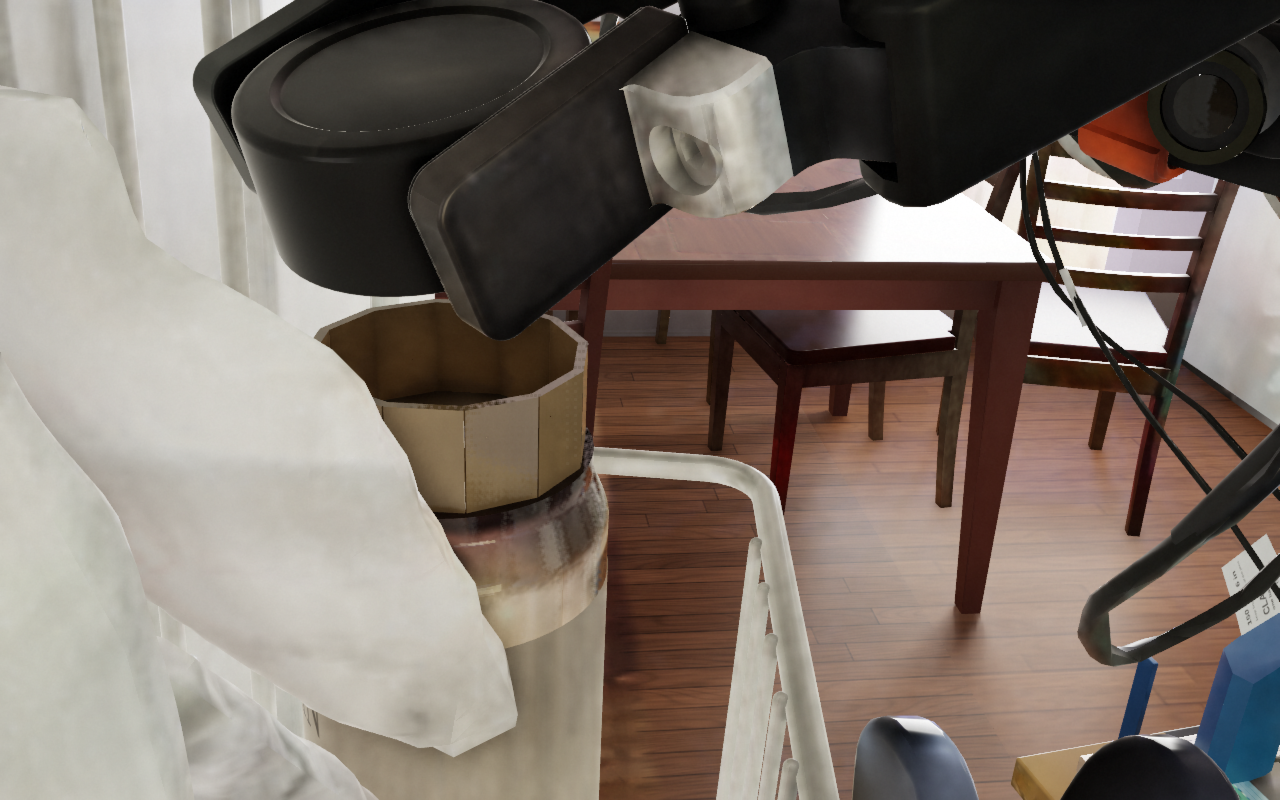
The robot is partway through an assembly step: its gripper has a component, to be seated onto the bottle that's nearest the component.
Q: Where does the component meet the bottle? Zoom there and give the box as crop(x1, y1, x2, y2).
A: crop(190, 0, 700, 510)
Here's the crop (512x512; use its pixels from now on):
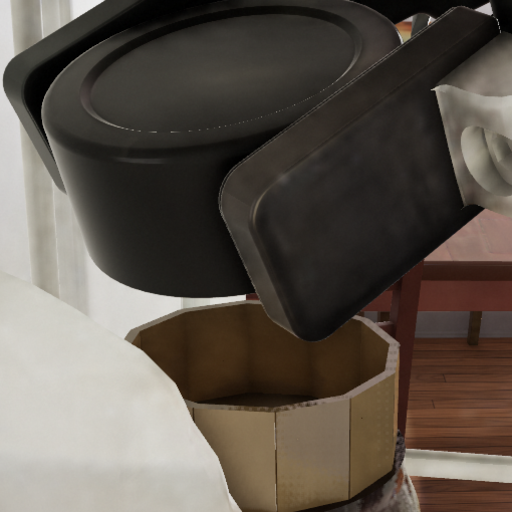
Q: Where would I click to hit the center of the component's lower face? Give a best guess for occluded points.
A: (256, 200)
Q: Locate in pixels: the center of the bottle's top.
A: (259, 349)
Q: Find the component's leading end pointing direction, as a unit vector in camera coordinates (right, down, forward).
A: [0.12, 0.77, 0.62]
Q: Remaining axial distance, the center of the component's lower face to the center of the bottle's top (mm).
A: 20.6 mm
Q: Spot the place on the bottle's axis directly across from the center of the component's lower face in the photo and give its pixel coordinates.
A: (258, 201)
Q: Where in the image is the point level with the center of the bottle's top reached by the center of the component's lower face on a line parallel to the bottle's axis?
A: (257, 348)
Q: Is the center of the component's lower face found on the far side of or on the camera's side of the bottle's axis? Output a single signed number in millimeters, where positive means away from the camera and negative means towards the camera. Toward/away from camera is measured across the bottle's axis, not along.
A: 0.4
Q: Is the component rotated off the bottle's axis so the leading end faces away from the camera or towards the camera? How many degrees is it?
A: 13° away
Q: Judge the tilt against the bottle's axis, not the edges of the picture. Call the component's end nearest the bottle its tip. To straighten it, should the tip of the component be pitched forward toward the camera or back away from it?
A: The tip should be pitched forward toward the camera.
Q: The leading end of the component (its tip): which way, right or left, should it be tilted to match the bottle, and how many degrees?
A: Left, 12°
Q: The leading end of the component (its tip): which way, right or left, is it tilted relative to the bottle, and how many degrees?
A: Right, 12°
